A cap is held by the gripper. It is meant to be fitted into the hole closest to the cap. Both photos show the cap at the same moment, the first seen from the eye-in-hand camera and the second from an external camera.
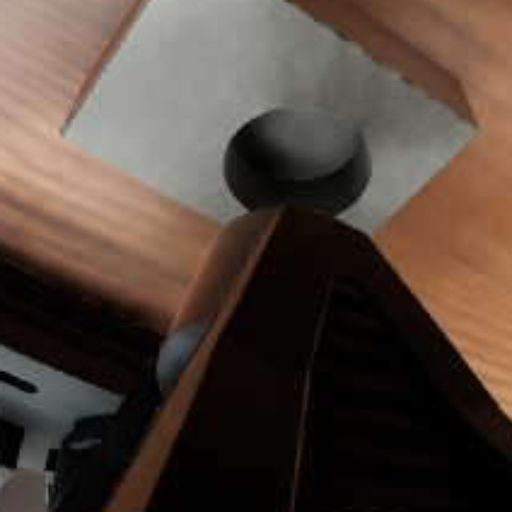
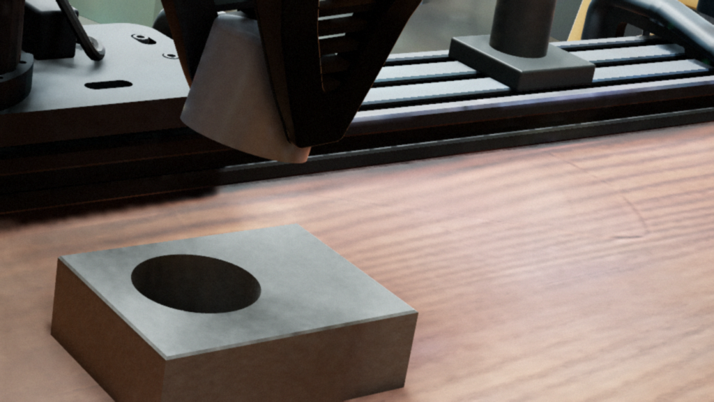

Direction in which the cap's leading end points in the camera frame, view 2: [-0.33, 0.92, 0.20]
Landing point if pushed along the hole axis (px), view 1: [294, 143]
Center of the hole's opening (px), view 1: [297, 169]
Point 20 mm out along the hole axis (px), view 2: [206, 210]
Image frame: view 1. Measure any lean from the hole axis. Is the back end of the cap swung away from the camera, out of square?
No
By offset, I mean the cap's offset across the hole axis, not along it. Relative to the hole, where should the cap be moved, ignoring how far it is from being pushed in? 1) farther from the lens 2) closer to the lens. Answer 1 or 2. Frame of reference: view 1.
1
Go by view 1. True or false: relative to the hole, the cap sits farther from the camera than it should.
False
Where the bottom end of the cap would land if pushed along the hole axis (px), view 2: [222, 289]
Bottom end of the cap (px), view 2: [243, 138]
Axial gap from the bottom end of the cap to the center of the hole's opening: 4.08 cm
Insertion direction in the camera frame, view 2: [-0.16, 0.91, 0.37]
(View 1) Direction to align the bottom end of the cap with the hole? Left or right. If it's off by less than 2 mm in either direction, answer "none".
none
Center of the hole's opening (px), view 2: [196, 282]
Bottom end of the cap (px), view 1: [297, 286]
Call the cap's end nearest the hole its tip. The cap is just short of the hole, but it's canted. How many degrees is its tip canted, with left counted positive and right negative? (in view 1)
-12°
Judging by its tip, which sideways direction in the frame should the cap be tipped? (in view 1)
Left
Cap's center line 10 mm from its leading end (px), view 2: [257, 99]
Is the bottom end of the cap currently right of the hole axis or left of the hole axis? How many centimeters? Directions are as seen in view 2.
0.67 cm right
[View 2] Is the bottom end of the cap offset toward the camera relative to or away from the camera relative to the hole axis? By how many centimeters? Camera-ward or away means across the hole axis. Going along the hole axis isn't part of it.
0.16 cm toward
